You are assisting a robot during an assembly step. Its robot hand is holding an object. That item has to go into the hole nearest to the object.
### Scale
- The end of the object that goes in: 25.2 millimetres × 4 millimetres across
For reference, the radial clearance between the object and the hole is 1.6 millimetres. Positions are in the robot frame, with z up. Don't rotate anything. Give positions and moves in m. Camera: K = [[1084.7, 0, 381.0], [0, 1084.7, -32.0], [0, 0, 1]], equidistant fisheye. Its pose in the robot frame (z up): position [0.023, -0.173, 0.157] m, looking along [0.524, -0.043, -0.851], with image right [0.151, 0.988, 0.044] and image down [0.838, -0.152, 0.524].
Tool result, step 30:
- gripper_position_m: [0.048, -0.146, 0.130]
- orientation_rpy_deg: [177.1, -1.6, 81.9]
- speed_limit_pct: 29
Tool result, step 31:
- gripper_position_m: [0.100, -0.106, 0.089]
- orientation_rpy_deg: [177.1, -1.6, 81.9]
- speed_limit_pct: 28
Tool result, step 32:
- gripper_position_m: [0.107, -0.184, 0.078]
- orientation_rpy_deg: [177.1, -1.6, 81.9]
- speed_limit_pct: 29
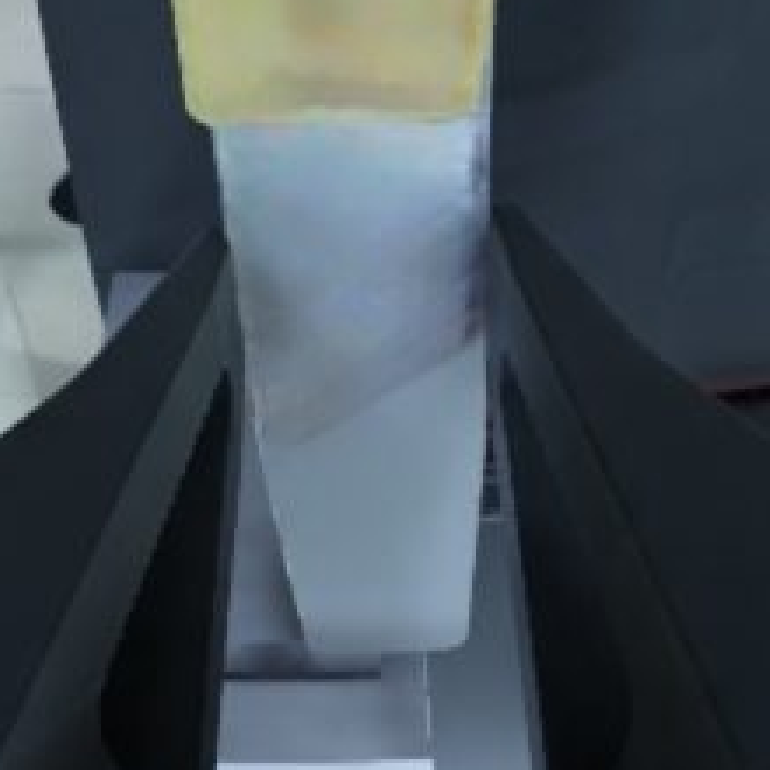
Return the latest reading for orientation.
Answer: [177.1, -1.6, 81.9]

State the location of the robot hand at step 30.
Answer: [0.048, -0.146, 0.130]

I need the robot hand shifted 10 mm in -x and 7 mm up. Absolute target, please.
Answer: [0.097, -0.184, 0.085]

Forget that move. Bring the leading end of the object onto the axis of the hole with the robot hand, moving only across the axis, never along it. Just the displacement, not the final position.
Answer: [-0.002, -0.015, 0.002]
